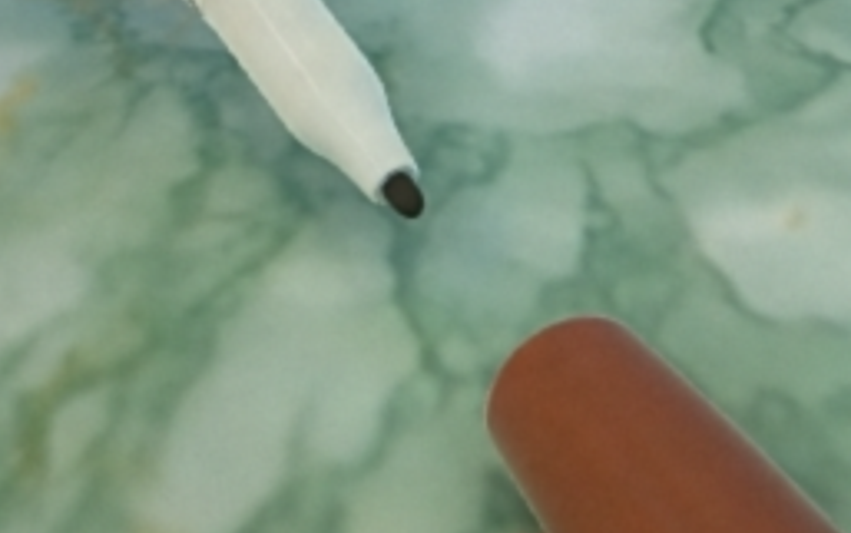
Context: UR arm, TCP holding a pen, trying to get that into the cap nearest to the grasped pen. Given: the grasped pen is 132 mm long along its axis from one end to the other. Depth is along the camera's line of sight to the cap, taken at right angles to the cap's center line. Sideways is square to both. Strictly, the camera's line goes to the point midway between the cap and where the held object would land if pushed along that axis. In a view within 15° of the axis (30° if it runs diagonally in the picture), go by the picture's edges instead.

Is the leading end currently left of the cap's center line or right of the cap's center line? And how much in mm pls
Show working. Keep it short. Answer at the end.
Leading end at (418, 214), cap at (563, 388)
Gap along the axis ≈ 20.8 mm
Pushed straight in, it lands at (559, 387)
Its miss has a component of 2.2 px left
Scale that way ≈ 17.05 px/mm
Offset = 2.2 / 17.05 = 0.1 mm
So: 0.1 mm left
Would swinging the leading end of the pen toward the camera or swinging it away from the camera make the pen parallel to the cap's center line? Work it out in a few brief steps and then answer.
Leading end at (418, 214)
20 mm back along its center line: (298, 56)
If it were straight, that would be at (324, 99)
The difference has a component of 54.9 px toward the camera
At about 10.38 px/mm, that's 54.9 / 10.38 = 5.3 mm
Its back end leans asin(5.3 / 20) = 15° that way, so its leading end points away from the camera
So: Toward
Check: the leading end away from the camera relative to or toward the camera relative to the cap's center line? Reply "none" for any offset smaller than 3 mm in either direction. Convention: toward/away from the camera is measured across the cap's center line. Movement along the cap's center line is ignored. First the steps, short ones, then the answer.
Leading end at (418, 214), cap at (563, 388)
Gap along the axis ≈ 20.8 mm
Pushed straight in, it lands at (559, 387)
Its miss has a component of 4.3 px toward the camera
Scale that way ≈ 11.54 px/mm
Offset = 4.3 / 11.54 = 0.4 mm
So: none
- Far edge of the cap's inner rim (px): (596, 429)
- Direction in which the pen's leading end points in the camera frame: [0.47, 0.62, -0.62]
